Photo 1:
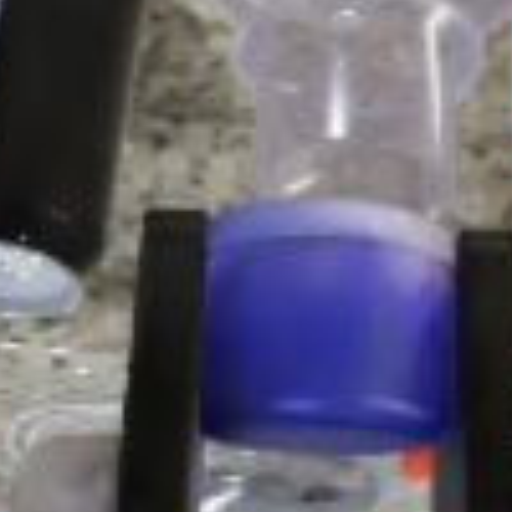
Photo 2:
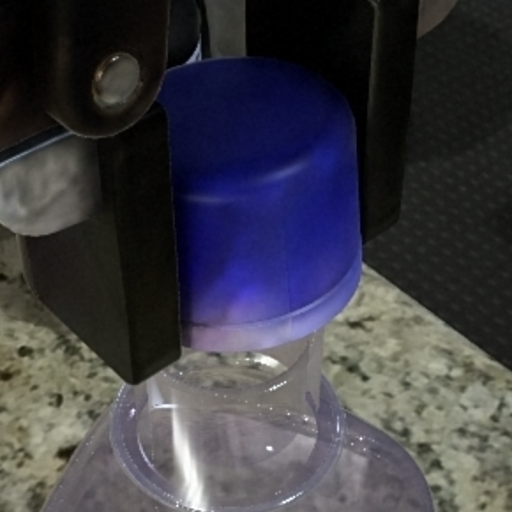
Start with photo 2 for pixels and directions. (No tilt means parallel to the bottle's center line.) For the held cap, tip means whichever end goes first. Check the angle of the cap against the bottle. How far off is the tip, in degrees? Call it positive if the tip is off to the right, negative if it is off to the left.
+5°
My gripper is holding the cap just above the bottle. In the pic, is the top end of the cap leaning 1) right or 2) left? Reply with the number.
2
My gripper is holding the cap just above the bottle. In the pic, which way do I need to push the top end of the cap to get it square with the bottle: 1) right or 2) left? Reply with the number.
1
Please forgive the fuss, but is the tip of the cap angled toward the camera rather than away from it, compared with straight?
Yes
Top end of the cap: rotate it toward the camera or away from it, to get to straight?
Toward
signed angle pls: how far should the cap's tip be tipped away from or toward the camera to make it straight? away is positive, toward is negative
+4°
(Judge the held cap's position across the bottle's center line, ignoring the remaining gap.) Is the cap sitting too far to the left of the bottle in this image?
No
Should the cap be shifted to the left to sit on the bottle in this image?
Yes
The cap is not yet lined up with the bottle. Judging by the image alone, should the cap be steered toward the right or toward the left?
Toward the left
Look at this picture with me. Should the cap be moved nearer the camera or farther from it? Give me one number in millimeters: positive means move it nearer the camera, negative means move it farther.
+2.5 mm
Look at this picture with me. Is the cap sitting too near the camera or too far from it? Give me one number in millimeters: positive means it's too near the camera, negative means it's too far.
-2.5 mm
